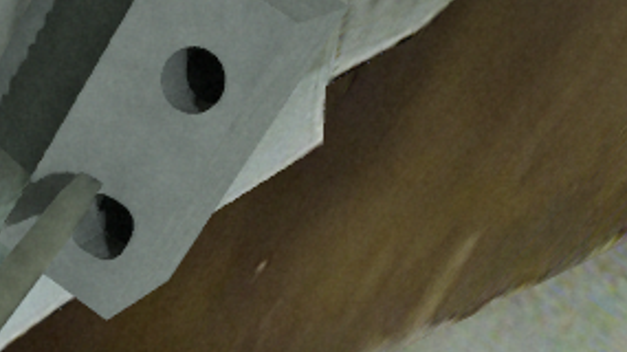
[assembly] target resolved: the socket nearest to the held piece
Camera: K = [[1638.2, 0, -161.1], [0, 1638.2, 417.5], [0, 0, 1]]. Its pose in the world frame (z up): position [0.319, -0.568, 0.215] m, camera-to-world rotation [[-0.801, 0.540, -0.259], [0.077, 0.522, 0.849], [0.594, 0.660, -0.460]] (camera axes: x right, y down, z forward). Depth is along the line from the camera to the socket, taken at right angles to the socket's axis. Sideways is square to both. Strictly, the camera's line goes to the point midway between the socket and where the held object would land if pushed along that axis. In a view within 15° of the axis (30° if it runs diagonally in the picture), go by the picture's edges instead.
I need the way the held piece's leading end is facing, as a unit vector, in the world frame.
[-0.71, 0.54, -0.45]

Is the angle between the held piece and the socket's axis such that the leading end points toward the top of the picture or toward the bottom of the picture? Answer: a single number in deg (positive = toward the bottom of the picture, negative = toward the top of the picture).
-10

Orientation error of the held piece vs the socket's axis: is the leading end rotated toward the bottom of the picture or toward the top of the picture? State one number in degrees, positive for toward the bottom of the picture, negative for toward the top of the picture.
-10

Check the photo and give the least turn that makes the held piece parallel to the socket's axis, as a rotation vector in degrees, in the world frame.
[7, 9, 0]

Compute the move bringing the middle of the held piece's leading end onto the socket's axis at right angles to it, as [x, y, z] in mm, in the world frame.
[3.6, 6.9, 4.5]

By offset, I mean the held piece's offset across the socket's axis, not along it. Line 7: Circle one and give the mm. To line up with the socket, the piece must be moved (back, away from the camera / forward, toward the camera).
Back, away from the camera, 4.2 mm

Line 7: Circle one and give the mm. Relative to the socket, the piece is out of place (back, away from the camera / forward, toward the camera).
Forward, toward the camera, 4.2 mm

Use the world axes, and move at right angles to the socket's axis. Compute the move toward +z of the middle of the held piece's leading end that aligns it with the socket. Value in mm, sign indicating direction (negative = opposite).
4.5

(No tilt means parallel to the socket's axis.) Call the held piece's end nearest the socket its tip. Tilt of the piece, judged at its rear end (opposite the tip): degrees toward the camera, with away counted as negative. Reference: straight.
6°

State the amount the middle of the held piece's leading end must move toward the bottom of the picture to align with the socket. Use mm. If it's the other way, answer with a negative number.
7.9

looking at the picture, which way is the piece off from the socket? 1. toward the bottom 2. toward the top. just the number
2
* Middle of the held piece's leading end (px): [92, 179]
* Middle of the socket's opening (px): [101, 227]
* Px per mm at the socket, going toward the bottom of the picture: 5.8
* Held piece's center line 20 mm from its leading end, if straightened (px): [45, 200]
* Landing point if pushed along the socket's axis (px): [102, 174]
